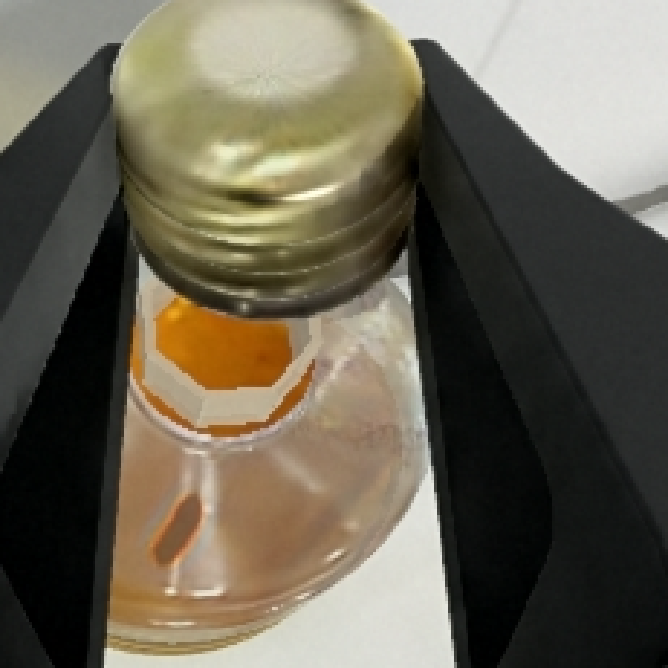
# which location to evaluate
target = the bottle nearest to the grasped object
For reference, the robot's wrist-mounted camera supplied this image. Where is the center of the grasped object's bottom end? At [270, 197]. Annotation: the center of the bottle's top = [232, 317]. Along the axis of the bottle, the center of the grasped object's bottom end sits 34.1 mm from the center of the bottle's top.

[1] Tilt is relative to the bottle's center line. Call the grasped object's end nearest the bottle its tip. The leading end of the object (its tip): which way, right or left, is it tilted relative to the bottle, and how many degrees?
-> Right, 10°
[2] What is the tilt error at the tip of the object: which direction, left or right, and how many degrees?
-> Right, 10°
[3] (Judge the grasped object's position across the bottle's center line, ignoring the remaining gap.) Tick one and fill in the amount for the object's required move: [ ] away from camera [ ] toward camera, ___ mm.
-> Toward camera, 2 mm
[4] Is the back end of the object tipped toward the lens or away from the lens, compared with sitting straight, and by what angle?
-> Away from the lens, 9°
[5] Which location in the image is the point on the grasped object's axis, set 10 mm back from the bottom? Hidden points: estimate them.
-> [271, 136]
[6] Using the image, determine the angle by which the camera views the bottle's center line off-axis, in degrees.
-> 19
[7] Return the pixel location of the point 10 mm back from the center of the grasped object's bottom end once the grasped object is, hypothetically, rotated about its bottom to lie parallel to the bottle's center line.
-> [285, 154]
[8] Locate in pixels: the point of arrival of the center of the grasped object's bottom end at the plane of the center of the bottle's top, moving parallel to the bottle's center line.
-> [235, 305]
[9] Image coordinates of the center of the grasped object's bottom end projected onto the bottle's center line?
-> [267, 212]
